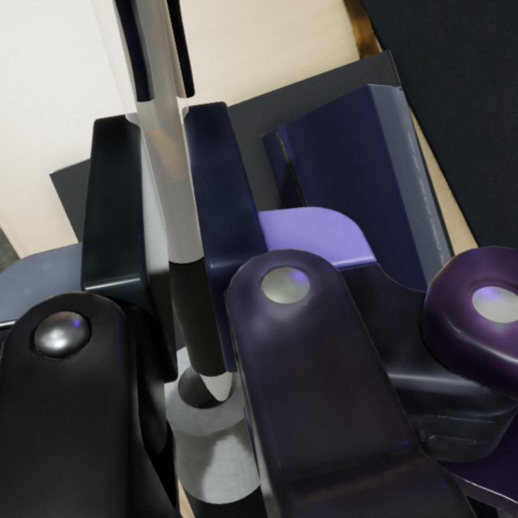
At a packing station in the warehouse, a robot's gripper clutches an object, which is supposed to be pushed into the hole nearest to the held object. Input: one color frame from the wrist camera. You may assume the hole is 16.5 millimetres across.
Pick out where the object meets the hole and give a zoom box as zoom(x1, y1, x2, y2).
zoom(150, 270, 380, 500)
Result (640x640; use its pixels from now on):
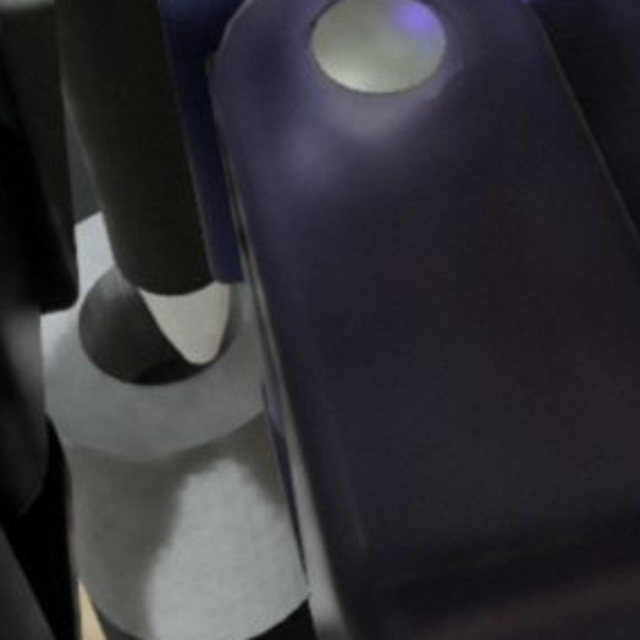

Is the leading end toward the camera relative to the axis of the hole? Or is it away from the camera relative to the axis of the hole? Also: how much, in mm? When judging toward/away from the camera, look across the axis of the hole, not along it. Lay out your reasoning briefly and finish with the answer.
Leading end at (200, 347), hole at (160, 314)
Gap along the axis ≈ 1.9 mm
Pushed straight in, it lands at (203, 358)
Its miss has a component of 53.6 px toward the camera
Scale that way ≈ 8.35 px/mm
Offset = 53.6 / 8.35 = 6.4 mm
So: Toward, 6.4 mm

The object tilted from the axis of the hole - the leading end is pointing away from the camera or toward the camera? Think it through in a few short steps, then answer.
If it were straight, the object would be seen about 36° from end-on
It's seen about 31° from end-on
Its rear end leans 36 - 31 = 5° toward the camera, so its leading end points away from the camera
So: Away

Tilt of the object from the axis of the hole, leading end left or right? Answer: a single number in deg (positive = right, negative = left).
1

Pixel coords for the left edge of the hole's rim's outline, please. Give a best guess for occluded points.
(78, 334)

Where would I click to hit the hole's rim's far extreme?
(147, 250)

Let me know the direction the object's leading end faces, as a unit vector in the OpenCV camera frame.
[0.07, 0.71, 0.70]

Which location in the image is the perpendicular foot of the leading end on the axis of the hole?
(157, 302)
